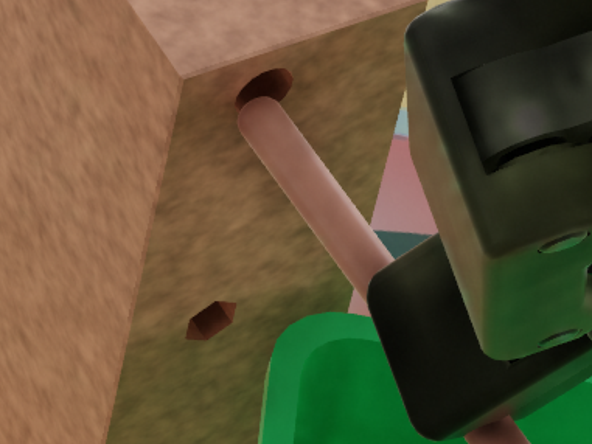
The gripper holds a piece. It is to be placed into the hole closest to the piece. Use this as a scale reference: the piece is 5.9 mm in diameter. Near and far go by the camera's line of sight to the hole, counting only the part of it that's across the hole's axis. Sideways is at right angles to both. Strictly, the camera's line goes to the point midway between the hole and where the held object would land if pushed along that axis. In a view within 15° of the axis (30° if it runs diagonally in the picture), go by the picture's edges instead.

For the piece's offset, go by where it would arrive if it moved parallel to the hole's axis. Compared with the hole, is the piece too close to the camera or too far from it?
Too close

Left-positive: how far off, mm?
2.3 mm

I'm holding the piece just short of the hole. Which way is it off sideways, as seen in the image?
Left.
